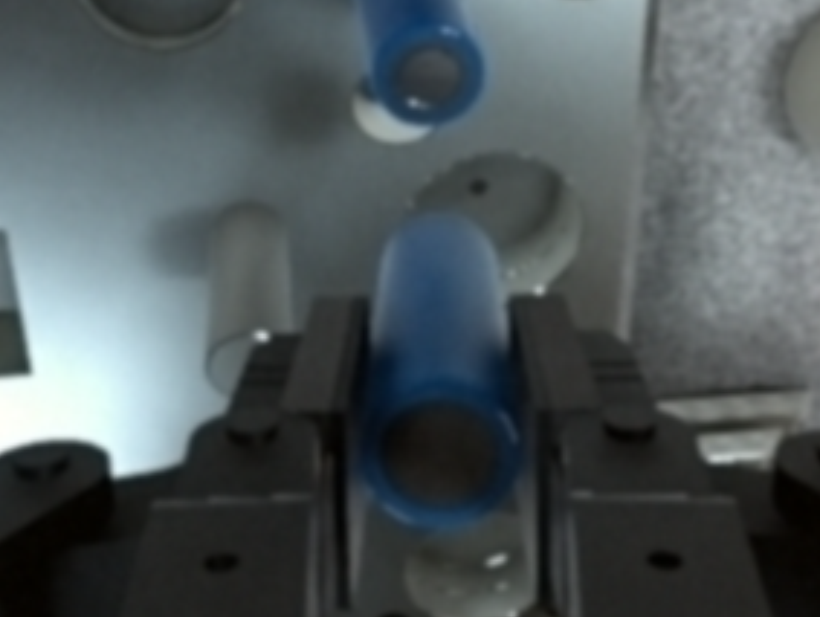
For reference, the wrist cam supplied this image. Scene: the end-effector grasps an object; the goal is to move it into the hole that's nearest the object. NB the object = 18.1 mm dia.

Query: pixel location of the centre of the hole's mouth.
[399, 103]
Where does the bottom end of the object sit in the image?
[439, 266]
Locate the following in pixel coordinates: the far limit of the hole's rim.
[409, 142]
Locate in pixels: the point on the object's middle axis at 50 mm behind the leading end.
[439, 402]
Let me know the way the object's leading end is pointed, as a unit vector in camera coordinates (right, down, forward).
[0.03, -0.22, 0.97]
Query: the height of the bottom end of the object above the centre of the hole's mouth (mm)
57.9 mm
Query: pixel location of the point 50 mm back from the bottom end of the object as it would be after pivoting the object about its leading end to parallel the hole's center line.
[494, 496]
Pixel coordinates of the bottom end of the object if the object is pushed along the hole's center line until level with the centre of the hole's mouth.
[398, 99]
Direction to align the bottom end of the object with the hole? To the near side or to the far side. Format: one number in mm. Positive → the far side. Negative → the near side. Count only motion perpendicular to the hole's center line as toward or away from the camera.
0.9
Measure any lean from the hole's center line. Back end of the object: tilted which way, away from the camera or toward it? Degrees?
Toward the camera, 17°
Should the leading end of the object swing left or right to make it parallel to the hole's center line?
left
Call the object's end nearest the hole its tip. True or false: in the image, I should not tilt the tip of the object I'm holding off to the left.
False
